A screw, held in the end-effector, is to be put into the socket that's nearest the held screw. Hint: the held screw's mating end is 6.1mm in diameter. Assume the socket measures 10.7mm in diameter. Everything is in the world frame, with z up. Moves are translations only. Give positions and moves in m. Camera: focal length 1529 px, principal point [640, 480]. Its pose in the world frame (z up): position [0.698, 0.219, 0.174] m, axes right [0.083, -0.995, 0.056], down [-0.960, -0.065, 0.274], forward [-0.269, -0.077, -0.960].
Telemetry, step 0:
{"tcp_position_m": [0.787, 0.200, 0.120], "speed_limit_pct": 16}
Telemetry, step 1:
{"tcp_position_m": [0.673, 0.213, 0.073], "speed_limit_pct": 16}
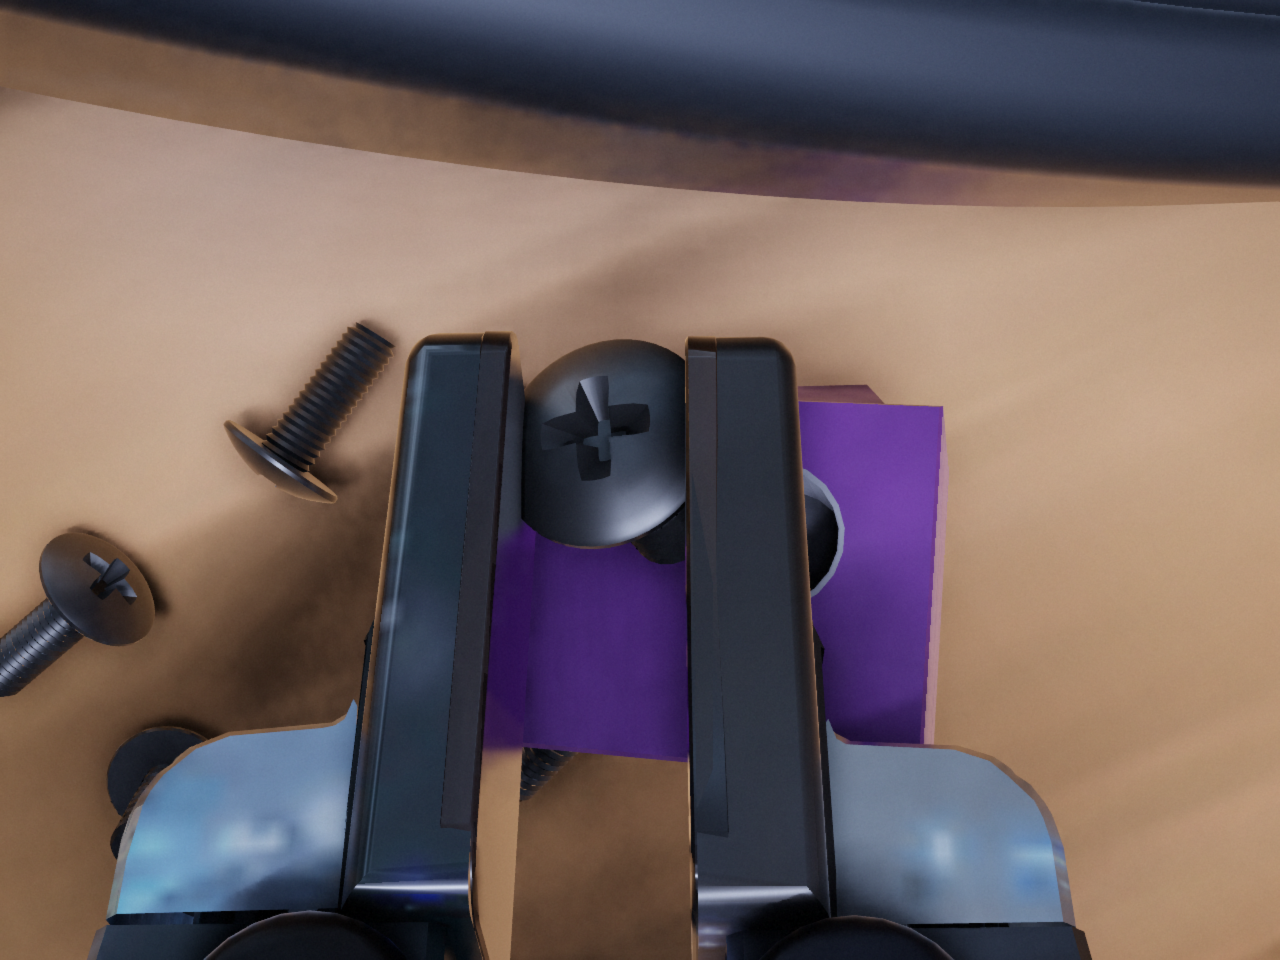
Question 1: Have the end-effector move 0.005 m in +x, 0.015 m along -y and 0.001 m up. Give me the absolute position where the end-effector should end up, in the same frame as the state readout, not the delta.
[0.678, 0.198, 0.074]

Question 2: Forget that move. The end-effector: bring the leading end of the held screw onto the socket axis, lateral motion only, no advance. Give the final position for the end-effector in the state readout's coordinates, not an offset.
[0.674, 0.207, 0.075]
